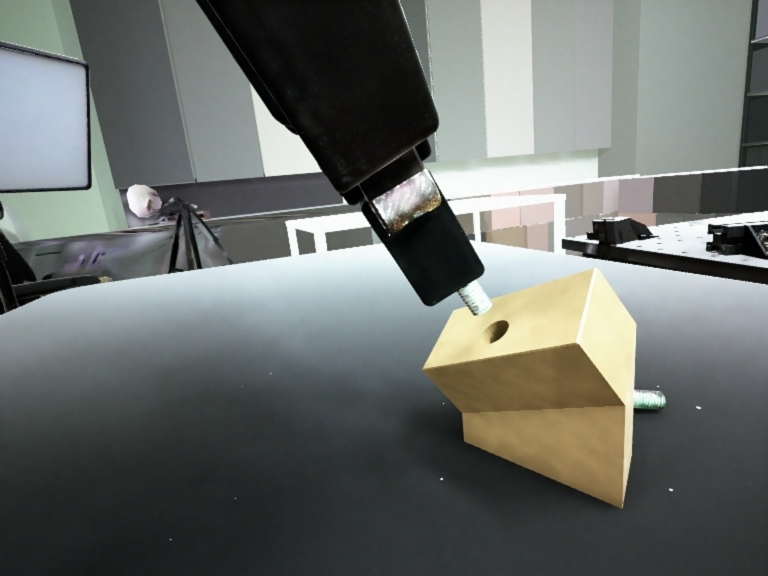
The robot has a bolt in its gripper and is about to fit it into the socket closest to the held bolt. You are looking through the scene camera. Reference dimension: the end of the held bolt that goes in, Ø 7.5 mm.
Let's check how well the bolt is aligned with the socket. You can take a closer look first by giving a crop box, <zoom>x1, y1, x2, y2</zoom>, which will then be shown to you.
<zoom>420, 270, 530, 380</zoom>
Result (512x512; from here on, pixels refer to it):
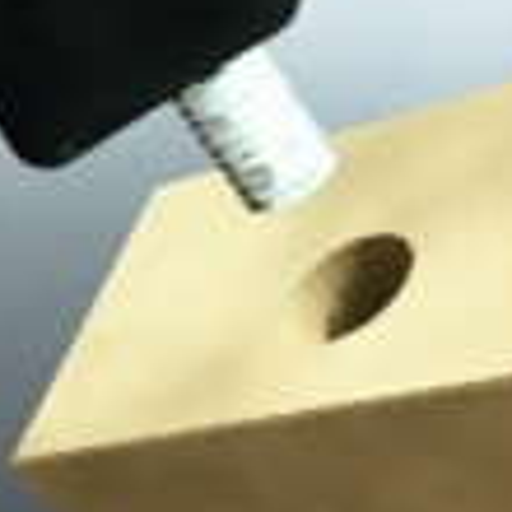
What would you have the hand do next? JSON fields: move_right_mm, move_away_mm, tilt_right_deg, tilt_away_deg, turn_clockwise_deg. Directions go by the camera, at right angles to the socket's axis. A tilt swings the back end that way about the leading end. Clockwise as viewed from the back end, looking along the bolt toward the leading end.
{"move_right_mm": -1.9, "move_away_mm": -0.4, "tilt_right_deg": -4, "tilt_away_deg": -2, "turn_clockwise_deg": 0}
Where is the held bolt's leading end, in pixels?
(289, 178)
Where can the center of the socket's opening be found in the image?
(346, 288)
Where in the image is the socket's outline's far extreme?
(322, 259)
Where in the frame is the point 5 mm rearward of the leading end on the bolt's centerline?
(252, 125)
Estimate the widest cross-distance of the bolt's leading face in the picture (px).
107 px
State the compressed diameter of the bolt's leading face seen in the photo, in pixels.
44 px
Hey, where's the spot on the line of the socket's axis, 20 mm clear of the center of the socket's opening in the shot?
(184, 93)
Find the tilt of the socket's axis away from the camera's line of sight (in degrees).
60 degrees
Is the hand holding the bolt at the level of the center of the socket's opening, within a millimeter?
no
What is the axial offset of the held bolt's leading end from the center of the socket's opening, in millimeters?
9.6 mm
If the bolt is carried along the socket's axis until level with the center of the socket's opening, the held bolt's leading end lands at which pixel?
(365, 270)
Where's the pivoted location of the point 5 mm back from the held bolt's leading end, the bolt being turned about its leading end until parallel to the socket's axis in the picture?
(249, 129)
